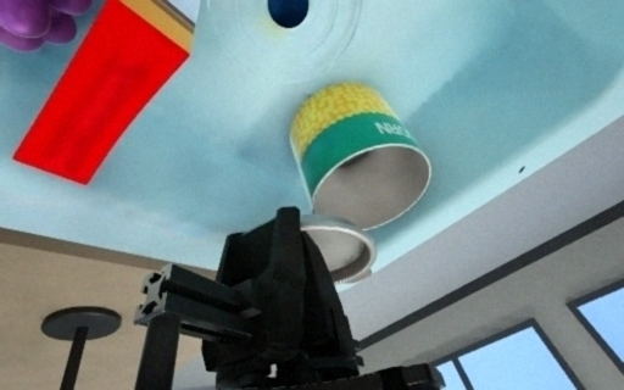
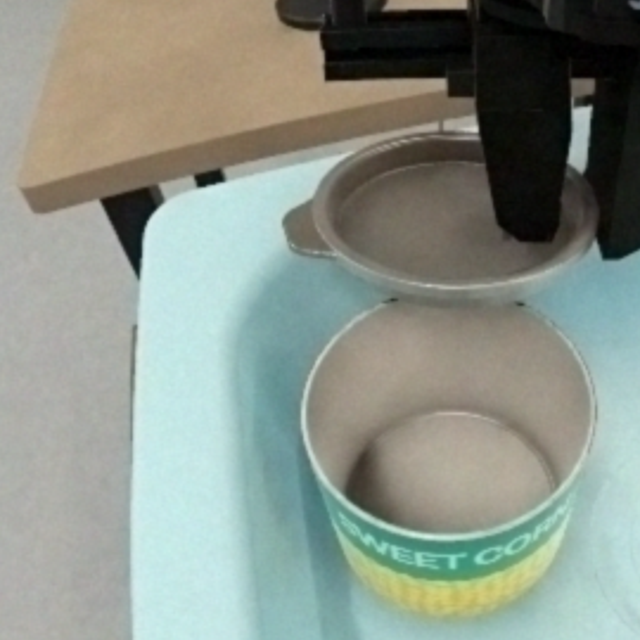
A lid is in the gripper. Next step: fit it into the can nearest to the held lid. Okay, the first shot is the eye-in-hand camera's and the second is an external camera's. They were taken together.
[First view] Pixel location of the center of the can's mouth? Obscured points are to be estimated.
(372, 194)

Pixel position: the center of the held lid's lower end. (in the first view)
(309, 246)

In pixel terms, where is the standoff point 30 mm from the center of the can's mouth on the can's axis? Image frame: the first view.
(398, 246)

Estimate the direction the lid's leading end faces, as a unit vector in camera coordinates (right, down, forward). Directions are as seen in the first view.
[-0.07, -0.77, 0.63]

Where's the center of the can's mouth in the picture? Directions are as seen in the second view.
(448, 400)

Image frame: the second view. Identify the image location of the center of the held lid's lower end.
(455, 229)

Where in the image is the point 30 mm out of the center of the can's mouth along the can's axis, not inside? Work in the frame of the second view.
(444, 304)

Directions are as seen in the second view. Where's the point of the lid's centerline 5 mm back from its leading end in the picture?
(455, 210)

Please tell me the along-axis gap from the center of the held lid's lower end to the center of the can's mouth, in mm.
10.2 mm

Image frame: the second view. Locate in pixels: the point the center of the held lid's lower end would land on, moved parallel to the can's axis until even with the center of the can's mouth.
(456, 261)

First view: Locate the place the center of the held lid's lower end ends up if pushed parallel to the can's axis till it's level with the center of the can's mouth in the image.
(304, 229)

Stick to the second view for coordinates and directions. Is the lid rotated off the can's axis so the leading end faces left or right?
left

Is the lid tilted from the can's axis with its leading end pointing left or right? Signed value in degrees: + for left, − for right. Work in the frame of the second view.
+3

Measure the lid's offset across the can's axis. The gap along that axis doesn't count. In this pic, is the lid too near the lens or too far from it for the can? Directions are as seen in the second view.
Too far

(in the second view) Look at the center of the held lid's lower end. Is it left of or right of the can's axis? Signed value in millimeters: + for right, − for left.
+2.7

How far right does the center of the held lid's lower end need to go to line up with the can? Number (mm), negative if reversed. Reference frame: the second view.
-2.7

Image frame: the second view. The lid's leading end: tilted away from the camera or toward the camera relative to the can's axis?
toward
